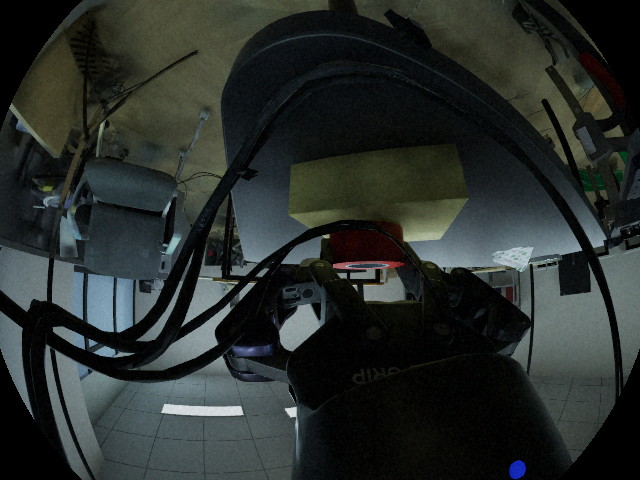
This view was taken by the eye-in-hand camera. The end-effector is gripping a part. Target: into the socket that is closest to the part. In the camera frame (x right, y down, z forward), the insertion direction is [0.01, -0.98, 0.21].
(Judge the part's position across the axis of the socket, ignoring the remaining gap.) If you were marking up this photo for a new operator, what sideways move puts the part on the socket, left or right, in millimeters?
Left, 1.2 mm

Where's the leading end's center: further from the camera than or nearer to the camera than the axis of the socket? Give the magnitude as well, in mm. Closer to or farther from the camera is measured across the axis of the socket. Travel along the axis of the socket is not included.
Can't tell exactly from this view: somewhere between 13.0 mm nearer and 1.0 mm nearer. I'd look again from closer, or from another side.

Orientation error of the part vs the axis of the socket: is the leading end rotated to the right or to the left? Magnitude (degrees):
Right, 0.3 degrees

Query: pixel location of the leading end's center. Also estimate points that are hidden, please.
(366, 231)

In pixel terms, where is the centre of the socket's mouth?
(364, 228)

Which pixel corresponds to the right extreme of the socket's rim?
(400, 227)

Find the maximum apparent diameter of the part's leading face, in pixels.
73 px

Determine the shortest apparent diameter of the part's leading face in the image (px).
19 px

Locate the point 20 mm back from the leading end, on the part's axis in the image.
(366, 259)

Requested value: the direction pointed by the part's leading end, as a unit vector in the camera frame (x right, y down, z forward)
[0.01, -0.98, 0.21]

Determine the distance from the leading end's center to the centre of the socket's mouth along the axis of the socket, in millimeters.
2.7 mm

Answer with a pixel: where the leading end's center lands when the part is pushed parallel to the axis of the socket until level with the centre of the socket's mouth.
(366, 227)

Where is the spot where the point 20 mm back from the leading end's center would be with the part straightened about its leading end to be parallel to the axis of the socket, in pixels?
(367, 259)

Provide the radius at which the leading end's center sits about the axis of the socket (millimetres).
3.2 mm
